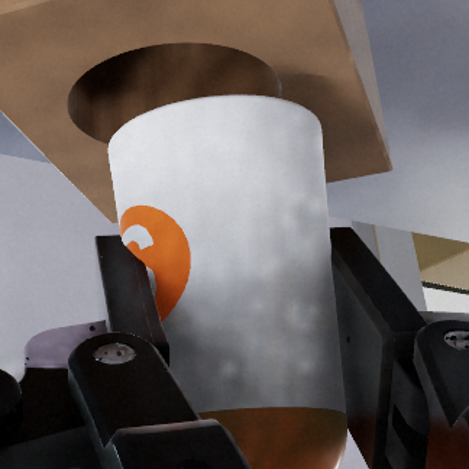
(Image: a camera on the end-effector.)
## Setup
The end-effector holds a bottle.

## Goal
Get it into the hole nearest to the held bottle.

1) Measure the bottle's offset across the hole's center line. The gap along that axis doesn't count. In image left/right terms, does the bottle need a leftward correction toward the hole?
Yes
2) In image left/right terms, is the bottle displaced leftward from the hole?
No
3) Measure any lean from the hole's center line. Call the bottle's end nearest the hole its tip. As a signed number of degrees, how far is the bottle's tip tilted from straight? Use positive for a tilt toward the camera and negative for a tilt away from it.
+6°
